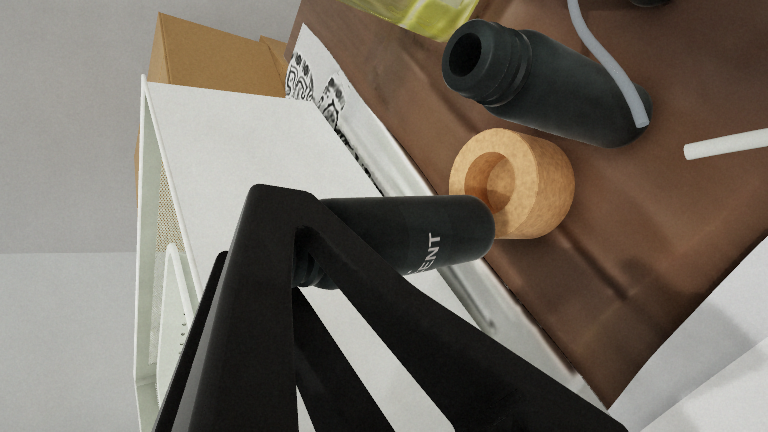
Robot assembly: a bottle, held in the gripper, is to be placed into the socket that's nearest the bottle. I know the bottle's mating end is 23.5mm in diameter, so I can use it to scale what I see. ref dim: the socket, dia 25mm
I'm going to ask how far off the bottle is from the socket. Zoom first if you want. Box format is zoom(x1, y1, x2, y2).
zoom(310, 70, 580, 340)
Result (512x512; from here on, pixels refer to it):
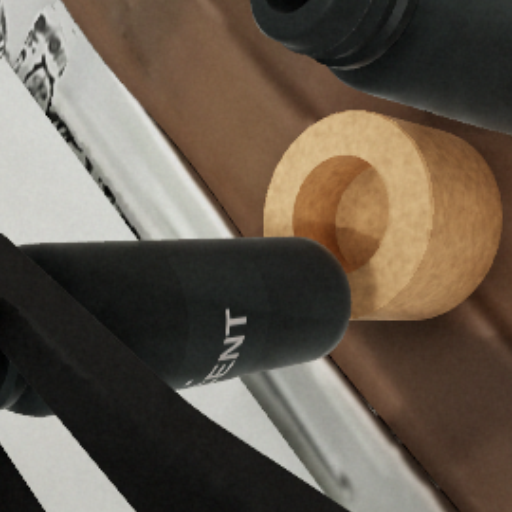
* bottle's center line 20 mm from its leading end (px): (231, 307)

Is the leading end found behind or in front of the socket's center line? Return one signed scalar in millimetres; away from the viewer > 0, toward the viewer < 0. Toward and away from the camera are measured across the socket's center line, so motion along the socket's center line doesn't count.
-7.7

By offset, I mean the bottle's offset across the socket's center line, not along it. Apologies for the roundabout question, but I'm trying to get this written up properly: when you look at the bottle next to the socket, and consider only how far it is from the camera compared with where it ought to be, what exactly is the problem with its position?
It's too close to the camera

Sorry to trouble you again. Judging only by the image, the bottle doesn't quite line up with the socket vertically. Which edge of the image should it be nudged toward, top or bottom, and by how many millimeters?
Top, 17.1 mm

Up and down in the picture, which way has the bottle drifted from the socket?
Down
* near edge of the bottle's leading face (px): (356, 305)
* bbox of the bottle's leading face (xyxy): [252, 236, 356, 360]

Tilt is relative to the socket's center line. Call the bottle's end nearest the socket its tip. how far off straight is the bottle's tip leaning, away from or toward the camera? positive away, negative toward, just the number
+6°

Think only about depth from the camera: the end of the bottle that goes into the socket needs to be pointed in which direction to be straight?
Toward the camera
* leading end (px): (301, 298)
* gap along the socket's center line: 17.5 mm
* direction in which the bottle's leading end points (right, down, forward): [0.73, -0.05, 0.68]
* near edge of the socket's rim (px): (389, 216)

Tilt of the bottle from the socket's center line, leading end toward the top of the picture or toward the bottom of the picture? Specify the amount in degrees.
up, 5 deg
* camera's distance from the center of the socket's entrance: 16.9 cm
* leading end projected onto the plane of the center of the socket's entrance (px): (360, 300)
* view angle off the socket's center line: 39 deg
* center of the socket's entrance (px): (337, 215)
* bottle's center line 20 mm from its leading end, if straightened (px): (223, 296)
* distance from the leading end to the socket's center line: 18.8 mm
